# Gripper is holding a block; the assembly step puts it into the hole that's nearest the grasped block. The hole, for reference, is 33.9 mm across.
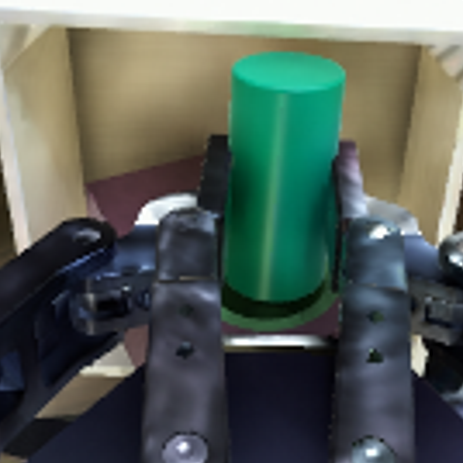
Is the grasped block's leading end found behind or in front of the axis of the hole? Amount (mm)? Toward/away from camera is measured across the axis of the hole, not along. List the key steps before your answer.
Leading end at (274, 272), hole at (267, 276)
Gap along the axis ≈ 1.6 mm
Pushed straight in, it lands at (274, 276)
Its miss has a component of 0.6 px away from the viewer
Scale that way ≈ 2.37 px/mm
Offset = 0.6 / 2.37 = 0.3 mm
=> 0.3 mm behind

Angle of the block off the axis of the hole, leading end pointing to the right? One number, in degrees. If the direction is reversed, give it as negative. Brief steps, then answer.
Leading end at (274, 272)
50 mm back along its center line: (282, 108)
If it were straight, that would be at (281, 116)
The difference has a component of 0.4 px to the right
At about 3.98 px/mm, that's 0.4 / 3.98 = 0.1 mm
Its back end leans asin(0.1 / 50) = 0° that way
=> 0

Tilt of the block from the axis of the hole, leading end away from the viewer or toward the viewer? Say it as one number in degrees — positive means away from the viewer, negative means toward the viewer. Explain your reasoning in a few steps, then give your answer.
If it were straight, the block would be seen about 49° from end-on
It's seen about 55° from end-on
Its back end leans 55 - 49 = 6° away from the viewer, so its leading end points toward the viewer
=> -6

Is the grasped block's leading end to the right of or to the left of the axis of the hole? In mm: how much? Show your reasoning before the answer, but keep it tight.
Leading end at (274, 272), hole at (267, 276)
Gap along the axis ≈ 1.6 mm
Pushed straight in, it lands at (274, 276)
Its miss has a component of 6.6 px to the right
Scale that way ≈ 3.52 px/mm
Offset = 6.6 / 3.52 = 1.9 mm
=> 1.9 mm right
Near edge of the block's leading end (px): (273, 304)
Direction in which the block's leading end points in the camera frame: [-0.06, 0.91, 0.40]
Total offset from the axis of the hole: 1.9 mm
